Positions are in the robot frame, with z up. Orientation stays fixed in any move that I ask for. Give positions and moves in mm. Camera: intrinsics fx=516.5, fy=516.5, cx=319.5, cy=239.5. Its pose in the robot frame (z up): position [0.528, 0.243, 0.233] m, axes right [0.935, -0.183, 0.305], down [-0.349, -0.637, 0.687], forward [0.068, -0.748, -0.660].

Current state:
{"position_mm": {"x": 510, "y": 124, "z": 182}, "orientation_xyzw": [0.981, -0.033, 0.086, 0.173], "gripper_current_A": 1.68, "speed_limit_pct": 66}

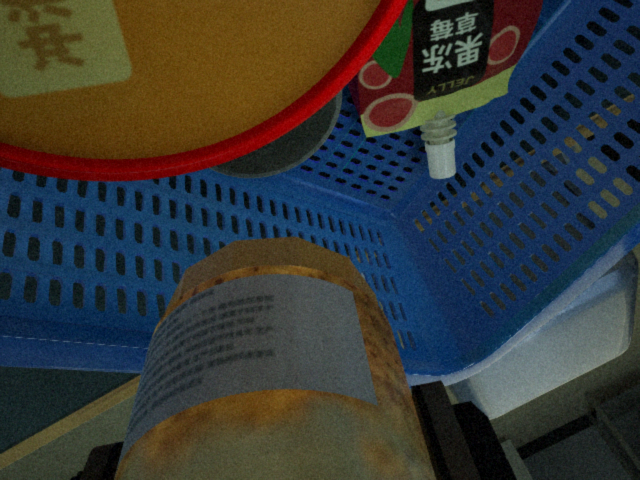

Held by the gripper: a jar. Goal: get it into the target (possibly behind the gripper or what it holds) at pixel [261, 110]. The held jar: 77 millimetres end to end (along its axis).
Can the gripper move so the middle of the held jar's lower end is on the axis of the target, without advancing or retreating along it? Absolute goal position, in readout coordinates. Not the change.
{"x": 532, "y": 134, "z": 182}
